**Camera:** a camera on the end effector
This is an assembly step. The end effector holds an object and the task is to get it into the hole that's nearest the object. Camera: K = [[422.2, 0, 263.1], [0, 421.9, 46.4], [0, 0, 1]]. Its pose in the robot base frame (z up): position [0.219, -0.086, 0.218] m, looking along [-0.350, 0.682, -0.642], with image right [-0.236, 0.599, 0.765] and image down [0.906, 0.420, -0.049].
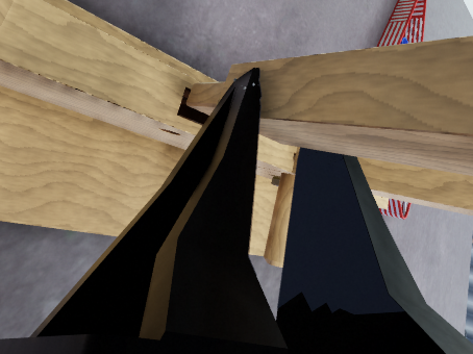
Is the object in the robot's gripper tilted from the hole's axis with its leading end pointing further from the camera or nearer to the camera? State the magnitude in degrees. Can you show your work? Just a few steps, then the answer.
If it were straight, the object would be seen about 43° from end-on
It's seen about 26° from end-on
Its back end leans 43 - 26 = 17° nearer to the camera, so its leading end points further from the camera
=> 17 degrees further
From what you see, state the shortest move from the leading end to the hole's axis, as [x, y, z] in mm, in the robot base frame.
[2.8, 1.2, 0.0]
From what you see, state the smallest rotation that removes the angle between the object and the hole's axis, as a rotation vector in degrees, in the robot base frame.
[-16, -4, 0]
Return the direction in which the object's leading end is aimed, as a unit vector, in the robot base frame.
[-0.08, 0.27, -0.96]
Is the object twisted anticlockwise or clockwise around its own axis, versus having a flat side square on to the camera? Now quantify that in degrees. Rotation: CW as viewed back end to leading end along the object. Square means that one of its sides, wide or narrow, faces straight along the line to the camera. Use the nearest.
20 degrees clockwise
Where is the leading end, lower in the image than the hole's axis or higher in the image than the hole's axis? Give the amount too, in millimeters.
3.0 mm higher
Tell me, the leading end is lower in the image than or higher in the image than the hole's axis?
higher
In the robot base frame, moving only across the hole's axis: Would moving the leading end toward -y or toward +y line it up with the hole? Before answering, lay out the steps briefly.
Move toward the bottom of the picture ≈ 3.0 mm, along [0.96, 0.28, 0.00]
Move further from the camera ≈ 0.4 mm, along [-0.28, 0.96, 0.00]
y: 3.0 × 0.28 + 0.4 × 0.96 = 1.2 mm
=> +y
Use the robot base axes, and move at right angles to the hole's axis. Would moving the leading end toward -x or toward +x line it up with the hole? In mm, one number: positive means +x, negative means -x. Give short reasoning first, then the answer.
Move toward the bottom of the picture ≈ 3.0 mm, along [0.96, 0.28, 0.00]
Move further from the camera ≈ 0.4 mm, along [-0.28, 0.96, 0.00]
x: 3.0 × 0.96 + 0.4 × -0.28 = 2.8 mm
=> 2.8
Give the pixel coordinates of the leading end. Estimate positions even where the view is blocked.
(211, 103)
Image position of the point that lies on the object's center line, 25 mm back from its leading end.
(241, 104)
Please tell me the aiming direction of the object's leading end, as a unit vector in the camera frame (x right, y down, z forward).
[-0.55, 0.09, 0.83]
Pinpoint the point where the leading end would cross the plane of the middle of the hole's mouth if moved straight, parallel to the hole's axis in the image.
(201, 102)
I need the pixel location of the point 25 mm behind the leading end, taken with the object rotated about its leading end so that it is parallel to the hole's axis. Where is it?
(255, 105)
